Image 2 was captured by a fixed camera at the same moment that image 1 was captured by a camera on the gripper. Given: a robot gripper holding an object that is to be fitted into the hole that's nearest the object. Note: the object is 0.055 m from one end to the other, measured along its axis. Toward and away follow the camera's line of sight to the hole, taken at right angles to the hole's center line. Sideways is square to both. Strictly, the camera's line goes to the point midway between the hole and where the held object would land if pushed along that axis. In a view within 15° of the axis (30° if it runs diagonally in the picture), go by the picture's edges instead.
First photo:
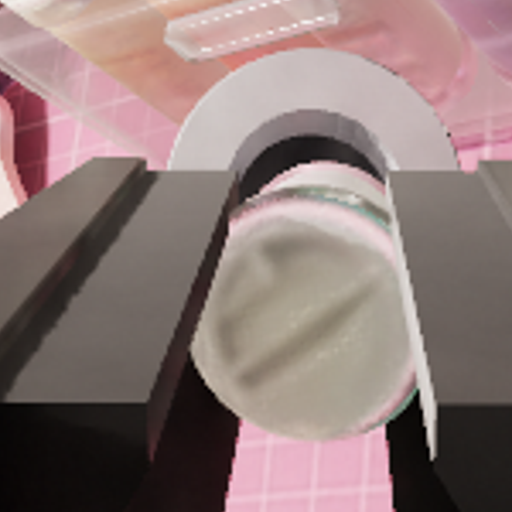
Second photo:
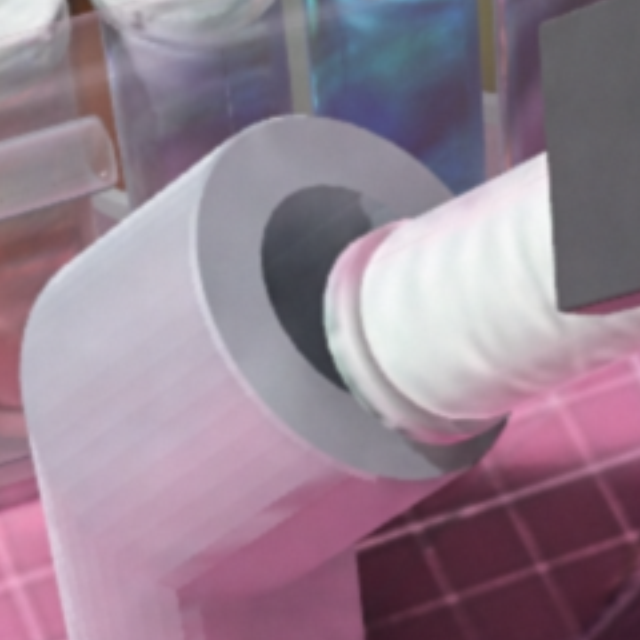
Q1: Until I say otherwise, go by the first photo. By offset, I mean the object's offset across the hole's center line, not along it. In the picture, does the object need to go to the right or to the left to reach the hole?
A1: It needs to go to the left.

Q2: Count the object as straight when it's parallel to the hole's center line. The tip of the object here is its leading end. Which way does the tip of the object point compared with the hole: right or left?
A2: Right

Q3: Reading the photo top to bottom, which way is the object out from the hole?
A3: Toward the bottom

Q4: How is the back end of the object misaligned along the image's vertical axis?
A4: Tilted down
